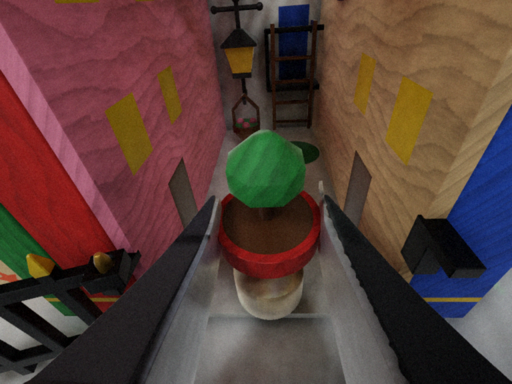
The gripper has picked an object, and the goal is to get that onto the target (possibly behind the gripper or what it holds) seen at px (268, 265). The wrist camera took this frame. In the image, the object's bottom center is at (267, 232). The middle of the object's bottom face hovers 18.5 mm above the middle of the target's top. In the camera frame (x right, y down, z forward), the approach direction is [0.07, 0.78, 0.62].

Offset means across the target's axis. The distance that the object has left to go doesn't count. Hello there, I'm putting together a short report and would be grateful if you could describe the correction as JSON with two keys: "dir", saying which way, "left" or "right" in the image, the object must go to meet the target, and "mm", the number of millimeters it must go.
{"dir": "left", "mm": 1}
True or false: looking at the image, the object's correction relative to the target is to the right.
False
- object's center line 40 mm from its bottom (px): (264, 142)
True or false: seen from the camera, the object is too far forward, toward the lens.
False
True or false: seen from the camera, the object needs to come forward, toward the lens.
True
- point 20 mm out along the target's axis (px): (266, 232)
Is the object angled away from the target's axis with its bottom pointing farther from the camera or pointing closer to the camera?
farther
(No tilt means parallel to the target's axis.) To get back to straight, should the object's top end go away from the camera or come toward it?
Away
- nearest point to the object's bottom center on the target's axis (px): (266, 235)
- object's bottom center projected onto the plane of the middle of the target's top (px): (269, 261)
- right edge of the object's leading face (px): (317, 229)
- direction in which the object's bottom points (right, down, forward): [0.06, 0.72, 0.69]
